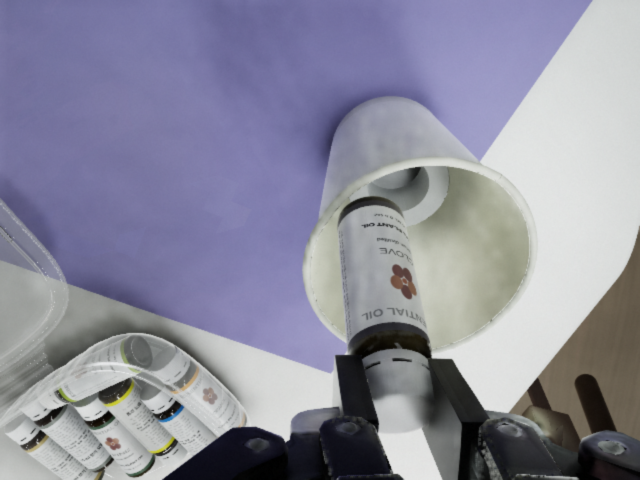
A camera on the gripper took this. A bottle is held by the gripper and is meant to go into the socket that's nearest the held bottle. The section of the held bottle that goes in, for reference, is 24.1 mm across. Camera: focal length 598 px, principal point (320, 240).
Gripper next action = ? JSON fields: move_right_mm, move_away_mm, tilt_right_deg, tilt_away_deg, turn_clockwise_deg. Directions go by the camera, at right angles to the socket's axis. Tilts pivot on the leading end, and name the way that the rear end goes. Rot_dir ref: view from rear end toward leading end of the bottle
{"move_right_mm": 13.6, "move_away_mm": 19.7, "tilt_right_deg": 1, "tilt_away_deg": -11, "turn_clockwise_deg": 0}
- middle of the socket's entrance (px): (398, 185)
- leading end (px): (370, 219)
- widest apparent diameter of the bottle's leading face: 66 px
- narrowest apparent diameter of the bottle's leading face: 48 px
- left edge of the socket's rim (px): (367, 191)
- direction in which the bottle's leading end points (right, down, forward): [-0.04, -0.69, 0.72]
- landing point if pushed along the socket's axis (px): (360, 152)
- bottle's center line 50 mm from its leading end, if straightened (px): (383, 309)
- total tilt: 11 degrees
